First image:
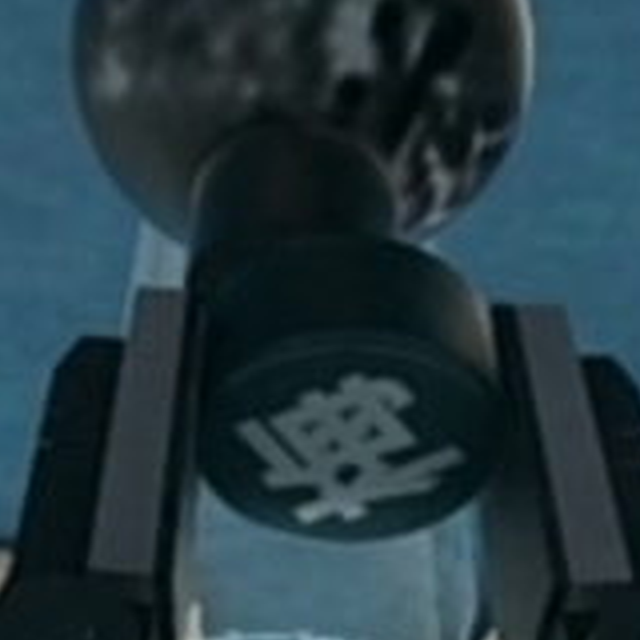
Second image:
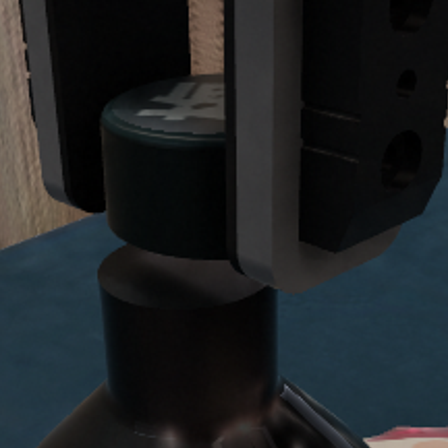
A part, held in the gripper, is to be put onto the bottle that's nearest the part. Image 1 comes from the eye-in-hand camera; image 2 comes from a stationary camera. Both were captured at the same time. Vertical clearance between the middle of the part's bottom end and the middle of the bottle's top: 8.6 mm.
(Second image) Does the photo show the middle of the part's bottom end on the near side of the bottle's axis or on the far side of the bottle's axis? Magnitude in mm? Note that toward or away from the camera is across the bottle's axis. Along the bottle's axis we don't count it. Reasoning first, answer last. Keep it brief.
The second image: leading end at (222, 213), bottle at (186, 267)
The first image: leading end at (345, 346), bottle at (294, 303)
Let g be the gap along the axis, d the offset away from the second image's camera, and s the offset to the right in the second image
s ≈ 5.1 mm
In the second image it looks 6.7 mm out along the axis: 0.9 g + 0.44 d - 0.01 s = 6.7
In the first image it looks 4.3 mm out along the axis: 0.67 g - 0.52 d - 0.53 s = 4.3
Solving: g = 8.6 mm, d = -2.3 mm
So: near side, 2.3 mm

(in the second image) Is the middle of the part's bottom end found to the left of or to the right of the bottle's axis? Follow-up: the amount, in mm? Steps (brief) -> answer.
Leading end at (222, 213), bottle at (186, 267)
Gap along the axis ≈ 8.6 mm
Pushed straight on, it lands at (224, 273)
Its miss has a component of 38.6 px right
Scale that way ≈ 7.6 px/mm
Offset = 38.6 / 7.6 = 5.1 mm
So: right, 5.1 mm

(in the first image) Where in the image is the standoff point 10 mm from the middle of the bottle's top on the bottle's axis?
(293, 368)

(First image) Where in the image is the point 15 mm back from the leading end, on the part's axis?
(349, 453)

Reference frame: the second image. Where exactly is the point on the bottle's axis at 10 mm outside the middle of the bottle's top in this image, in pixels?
(182, 199)

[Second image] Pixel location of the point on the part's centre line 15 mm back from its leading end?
(221, 100)

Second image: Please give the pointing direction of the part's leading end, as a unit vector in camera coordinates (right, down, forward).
[0.09, 0.90, 0.42]

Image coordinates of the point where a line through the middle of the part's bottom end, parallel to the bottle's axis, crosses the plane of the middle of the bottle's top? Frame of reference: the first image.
(343, 291)
